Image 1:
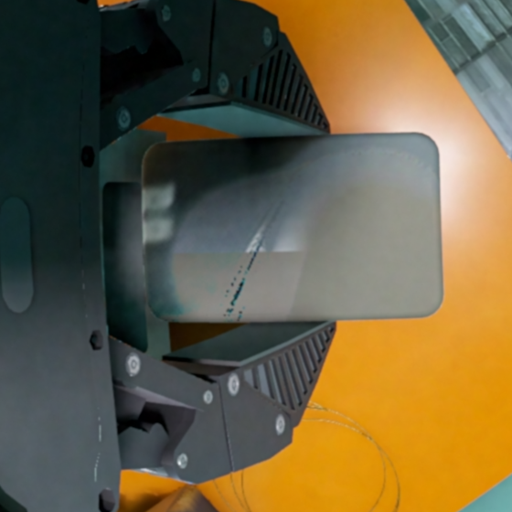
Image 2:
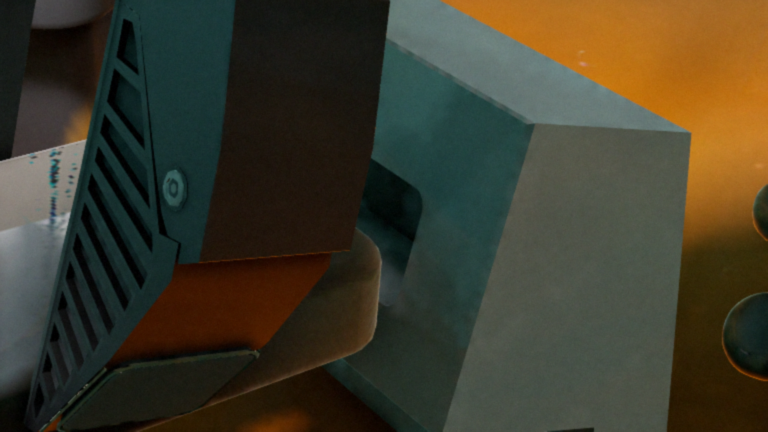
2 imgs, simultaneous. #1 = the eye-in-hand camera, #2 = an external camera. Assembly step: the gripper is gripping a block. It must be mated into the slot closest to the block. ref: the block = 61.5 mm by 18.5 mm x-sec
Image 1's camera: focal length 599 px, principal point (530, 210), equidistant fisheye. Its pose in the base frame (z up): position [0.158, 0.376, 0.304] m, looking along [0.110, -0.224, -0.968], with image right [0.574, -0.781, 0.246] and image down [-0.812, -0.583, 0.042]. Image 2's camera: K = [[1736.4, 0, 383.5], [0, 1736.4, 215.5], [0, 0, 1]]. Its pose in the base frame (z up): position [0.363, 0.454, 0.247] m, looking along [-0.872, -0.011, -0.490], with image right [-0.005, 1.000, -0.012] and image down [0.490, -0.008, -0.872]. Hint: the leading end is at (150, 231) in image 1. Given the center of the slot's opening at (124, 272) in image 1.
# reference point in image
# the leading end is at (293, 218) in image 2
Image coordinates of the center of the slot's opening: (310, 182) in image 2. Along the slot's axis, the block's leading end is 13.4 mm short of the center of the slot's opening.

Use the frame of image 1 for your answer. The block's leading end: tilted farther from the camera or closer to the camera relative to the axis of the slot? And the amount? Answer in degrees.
15° closer

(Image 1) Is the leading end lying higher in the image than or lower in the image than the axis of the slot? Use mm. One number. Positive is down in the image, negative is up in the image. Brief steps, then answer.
Leading end at (150, 231), slot at (124, 272)
Gap along the axis ≈ 13.4 mm
Pushed straight in, it lands at (124, 230)
Its miss has a component of 42.1 px up in the image
Scale that way ≈ 2.76 px/mm
Offset = 42.1 / 2.76 = 15.3 mm
Final answer: -15.3

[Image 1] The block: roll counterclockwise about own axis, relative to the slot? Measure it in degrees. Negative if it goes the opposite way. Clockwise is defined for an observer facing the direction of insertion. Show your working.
Across its leading end, its midline runs from (150, 154) to (155, 309)
Matched to the slot, that would run from (148, 153) to (156, 308)
So it's rolled about 3° clockwise
Final answer: -3

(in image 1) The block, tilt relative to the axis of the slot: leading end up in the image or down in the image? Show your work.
Leading end at (150, 231)
50 mm back along its center line: (281, 228)
If it were straight, that would be at (267, 239)
The difference has a component of 13.5 px up in the image
At about 3.05 px/mm, that's 13.5 / 3.05 = 4.4 mm
Its back end leans asin(4.4 / 50) = 5° that way, so its leading end points down in the image
Final answer: down
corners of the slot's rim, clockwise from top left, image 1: (102, 181), (142, 181), (148, 352), (111, 366)
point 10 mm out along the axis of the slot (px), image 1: (143, 274)
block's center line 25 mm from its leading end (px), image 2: (171, 256)
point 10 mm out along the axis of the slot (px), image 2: (266, 181)
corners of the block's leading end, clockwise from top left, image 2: (211, 113), (390, 246), (382, 334), (209, 195)
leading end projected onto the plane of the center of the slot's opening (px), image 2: (353, 219)

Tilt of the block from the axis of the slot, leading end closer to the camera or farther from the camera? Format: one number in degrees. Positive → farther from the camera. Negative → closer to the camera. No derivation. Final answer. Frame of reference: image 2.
-3

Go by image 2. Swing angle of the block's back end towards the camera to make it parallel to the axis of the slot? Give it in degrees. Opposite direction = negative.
3
